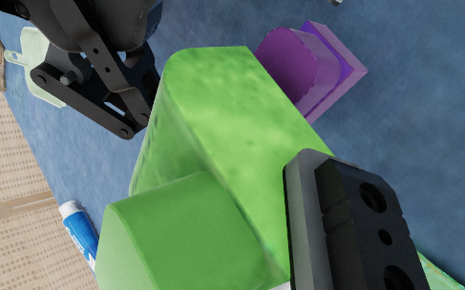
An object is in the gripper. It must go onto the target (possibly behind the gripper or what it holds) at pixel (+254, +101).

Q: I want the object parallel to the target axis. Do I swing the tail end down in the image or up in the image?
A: up
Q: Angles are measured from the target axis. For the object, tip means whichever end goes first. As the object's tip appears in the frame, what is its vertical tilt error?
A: Tip tilted up
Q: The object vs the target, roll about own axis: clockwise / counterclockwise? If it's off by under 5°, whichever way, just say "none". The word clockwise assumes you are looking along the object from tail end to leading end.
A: none
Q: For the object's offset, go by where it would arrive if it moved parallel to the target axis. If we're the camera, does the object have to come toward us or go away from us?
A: away from us
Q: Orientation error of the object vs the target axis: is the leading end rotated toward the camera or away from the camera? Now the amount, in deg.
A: 8° toward
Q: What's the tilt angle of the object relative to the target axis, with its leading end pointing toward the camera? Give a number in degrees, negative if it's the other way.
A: 8
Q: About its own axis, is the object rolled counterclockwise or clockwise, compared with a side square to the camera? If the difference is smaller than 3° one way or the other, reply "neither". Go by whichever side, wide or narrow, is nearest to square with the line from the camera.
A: counterclockwise
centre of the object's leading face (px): (254, 170)
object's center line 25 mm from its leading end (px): (201, 193)
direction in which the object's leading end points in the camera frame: [0.75, -0.27, 0.60]
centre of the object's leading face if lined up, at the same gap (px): (226, 103)
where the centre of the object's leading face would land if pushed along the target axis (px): (279, 161)
